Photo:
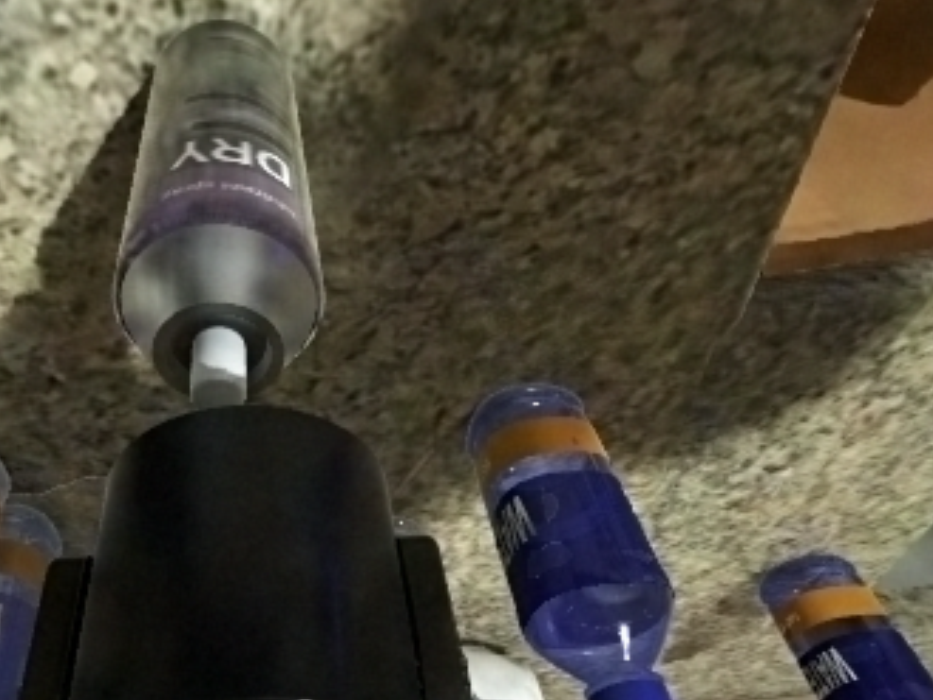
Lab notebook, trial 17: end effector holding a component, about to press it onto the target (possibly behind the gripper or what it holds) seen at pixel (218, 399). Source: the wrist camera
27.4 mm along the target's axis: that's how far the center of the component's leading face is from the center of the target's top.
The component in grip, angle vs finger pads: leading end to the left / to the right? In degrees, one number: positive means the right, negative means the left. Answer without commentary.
0

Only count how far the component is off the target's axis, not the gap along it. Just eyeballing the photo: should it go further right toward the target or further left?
It should go further left.

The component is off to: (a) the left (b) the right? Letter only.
b

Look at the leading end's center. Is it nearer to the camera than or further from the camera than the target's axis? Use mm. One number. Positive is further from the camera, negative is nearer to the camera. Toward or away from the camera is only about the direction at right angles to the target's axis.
-1.0

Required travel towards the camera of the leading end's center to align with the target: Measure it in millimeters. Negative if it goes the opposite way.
-1.0

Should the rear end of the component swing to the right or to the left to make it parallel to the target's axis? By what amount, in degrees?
Right, 1°

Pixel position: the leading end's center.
[248, 501]

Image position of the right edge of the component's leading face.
[385, 501]

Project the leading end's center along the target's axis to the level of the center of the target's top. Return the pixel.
[246, 396]

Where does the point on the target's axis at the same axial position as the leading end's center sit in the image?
[216, 504]

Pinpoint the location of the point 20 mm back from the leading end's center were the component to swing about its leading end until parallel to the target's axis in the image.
[250, 598]
